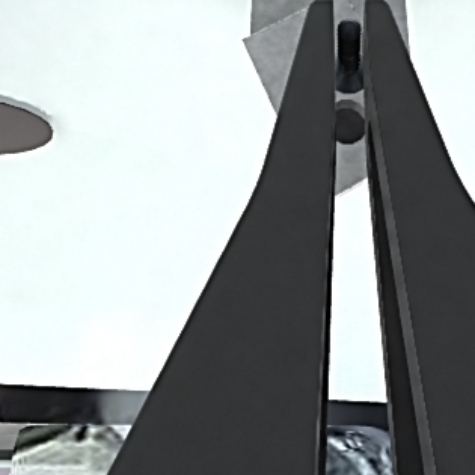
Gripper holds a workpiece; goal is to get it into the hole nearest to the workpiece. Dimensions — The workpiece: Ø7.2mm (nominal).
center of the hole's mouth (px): (347, 121)
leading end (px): (348, 72)
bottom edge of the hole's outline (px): (347, 144)
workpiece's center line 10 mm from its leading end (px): (348, 47)
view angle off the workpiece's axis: 22 degrees
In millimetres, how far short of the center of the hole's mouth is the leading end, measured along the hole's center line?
Can't tell exactly from nearly end-on: probably 28 to 46 mm. A side view would help.
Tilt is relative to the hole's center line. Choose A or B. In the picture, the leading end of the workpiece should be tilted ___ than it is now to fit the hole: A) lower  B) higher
B
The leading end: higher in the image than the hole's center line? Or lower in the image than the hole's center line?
higher
